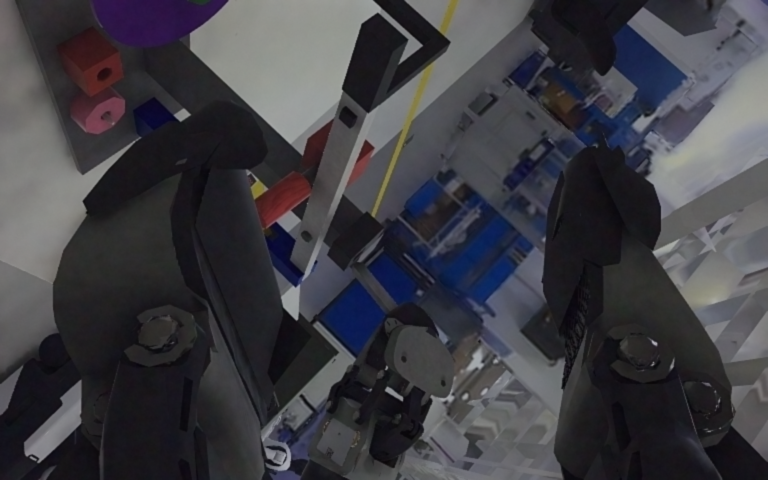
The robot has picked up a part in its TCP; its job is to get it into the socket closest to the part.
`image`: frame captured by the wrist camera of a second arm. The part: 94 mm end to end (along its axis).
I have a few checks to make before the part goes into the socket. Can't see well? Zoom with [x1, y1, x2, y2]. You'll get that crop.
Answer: [300, 220, 400, 320]
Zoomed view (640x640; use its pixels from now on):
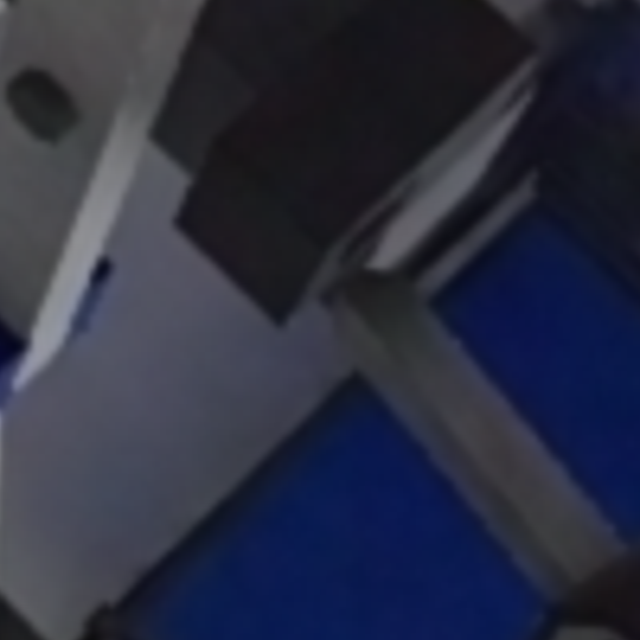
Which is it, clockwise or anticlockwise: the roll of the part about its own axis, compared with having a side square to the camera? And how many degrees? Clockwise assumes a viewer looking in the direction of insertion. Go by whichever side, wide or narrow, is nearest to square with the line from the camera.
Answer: Hard to tell from this view: somewhere between 55° clockwise and 12° clockwise. I'd look again from closer, or from another side.
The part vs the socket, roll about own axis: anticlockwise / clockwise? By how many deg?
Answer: Unclear from this view: somewhere between 35° clockwise and 8° anticlockwise. A closer look or another angle would help.
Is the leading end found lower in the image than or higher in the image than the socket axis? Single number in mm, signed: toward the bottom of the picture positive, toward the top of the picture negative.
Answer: 8.2
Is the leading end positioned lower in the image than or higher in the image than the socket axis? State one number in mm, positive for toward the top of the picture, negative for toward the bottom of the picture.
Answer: -8.2
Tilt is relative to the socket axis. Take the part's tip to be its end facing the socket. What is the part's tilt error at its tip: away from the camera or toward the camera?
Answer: The tip is off by 10° away from the camera.
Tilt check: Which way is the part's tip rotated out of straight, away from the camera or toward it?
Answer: The tip is rotated 10° away from the camera.
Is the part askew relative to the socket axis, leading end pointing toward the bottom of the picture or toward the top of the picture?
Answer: Up
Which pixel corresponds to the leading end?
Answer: [349, 284]
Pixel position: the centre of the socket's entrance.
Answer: [377, 222]
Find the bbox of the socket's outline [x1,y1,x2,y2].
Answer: [335, 174, 420, 270]
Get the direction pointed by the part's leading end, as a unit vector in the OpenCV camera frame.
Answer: [-0.62, -0.73, 0.27]
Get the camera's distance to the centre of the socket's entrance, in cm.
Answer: 51.1 cm
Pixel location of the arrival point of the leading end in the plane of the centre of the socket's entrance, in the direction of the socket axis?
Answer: [335, 271]
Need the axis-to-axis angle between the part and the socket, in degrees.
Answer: 12
